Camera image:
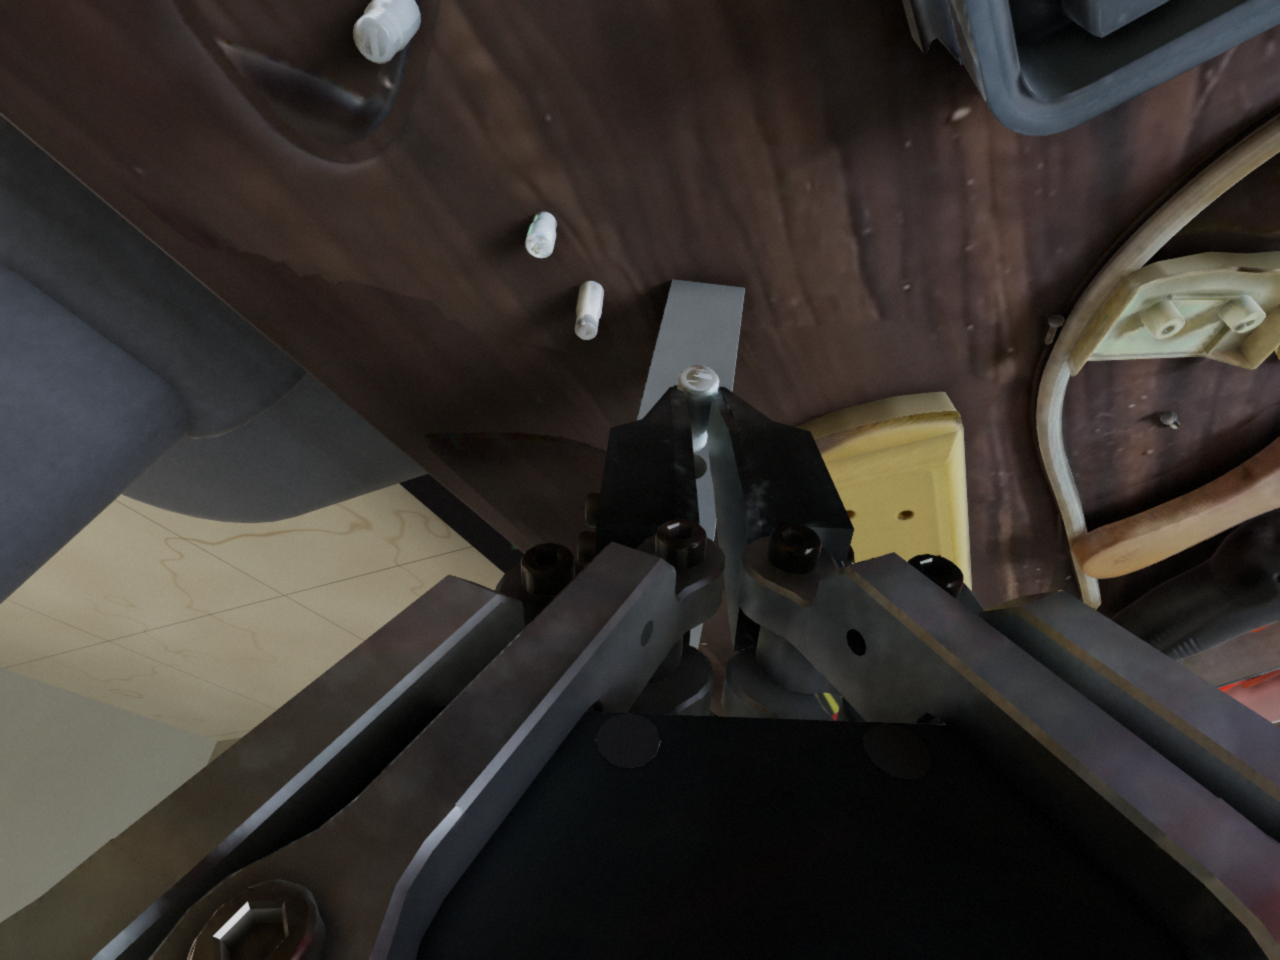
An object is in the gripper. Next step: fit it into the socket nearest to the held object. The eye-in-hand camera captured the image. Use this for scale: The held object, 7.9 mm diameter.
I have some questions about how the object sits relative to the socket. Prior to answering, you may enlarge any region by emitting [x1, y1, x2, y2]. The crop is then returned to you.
[590, 360, 830, 600]
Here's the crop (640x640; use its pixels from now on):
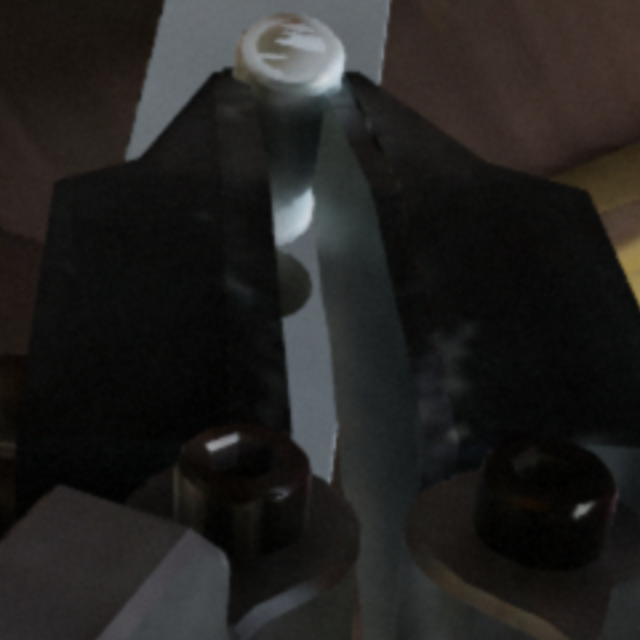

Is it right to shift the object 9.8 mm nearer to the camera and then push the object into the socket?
Not yet. That move goes the wrong way. Swing the object's tail end 4° further from the camera, pivoting on its leading end. Move the object 9.8 mm further from the camera. Then slide it straight in.
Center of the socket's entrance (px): [264, 283]
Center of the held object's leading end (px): [269, 216]
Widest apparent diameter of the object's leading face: 83 px
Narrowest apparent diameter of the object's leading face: 64 px
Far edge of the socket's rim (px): [268, 247]
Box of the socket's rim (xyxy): [216, 247, 311, 320]
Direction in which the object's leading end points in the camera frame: [-0.01, 0.58, 0.82]
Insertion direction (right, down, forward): [-0.02, 0.63, 0.77]
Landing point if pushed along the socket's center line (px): [252, 365]
